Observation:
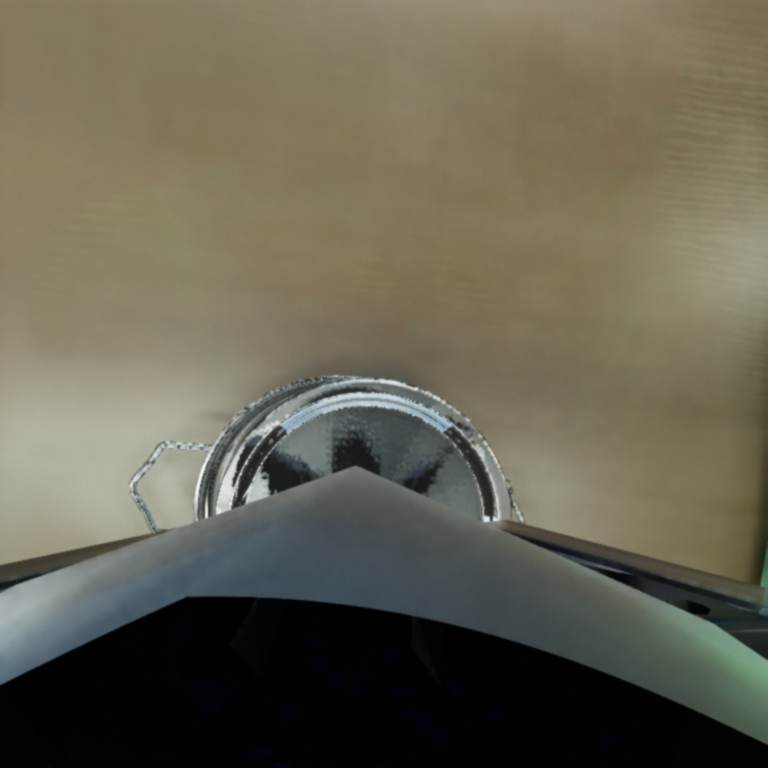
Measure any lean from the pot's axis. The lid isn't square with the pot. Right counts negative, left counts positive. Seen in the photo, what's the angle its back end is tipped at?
2°

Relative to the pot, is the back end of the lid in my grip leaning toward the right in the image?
No

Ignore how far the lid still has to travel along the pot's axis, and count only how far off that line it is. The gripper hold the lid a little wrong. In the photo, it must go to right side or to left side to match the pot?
Left side

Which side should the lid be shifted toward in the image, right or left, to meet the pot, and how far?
Left, 10 mm

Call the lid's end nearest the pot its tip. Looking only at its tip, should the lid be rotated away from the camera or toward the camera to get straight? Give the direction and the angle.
Toward the camera, 4°

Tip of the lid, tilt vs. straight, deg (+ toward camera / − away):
-4°

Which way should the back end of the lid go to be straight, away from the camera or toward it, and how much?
Away from the camera, 4 degrees.
